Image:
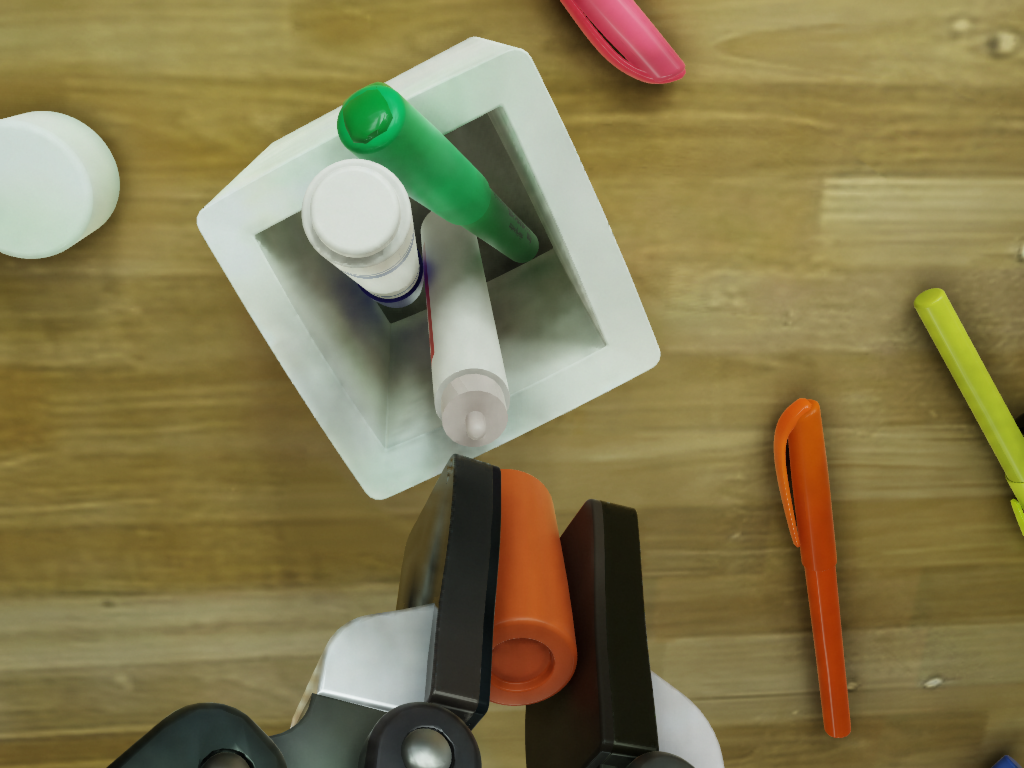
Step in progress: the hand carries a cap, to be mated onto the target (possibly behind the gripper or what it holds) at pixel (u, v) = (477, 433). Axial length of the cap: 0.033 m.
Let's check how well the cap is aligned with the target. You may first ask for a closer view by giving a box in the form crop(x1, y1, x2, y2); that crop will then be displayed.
crop(390, 400, 670, 680)
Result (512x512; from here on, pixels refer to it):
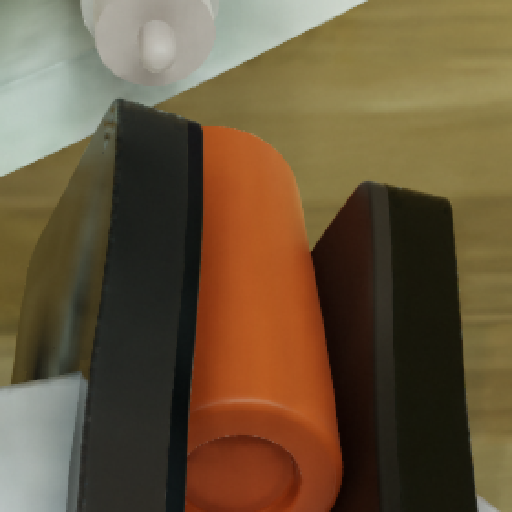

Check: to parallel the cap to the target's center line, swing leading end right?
No

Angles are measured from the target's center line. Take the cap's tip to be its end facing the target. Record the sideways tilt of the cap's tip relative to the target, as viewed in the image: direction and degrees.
Right, 2°

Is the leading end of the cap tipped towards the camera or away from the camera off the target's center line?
Towards

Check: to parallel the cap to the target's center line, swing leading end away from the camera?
Yes

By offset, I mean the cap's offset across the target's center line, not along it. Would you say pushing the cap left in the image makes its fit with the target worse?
No

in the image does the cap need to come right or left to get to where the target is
left

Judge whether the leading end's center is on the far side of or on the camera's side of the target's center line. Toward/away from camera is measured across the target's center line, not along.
Far side

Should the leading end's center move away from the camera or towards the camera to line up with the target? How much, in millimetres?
Towards, 3 mm

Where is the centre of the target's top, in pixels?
x=159, y=61

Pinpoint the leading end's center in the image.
x=205, y=203

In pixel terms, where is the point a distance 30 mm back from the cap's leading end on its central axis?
x=233, y=455

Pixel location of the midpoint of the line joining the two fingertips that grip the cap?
x=224, y=231

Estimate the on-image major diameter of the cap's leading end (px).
187 px

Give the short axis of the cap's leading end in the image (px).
153 px

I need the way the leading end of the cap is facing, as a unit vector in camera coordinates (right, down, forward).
[-0.07, -0.46, 0.88]

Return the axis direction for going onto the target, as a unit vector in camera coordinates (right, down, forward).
[-0.10, -0.36, 0.93]

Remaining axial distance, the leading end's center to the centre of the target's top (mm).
24 mm

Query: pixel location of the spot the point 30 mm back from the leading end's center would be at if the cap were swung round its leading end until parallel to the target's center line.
x=245, y=418

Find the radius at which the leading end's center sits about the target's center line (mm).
4 mm
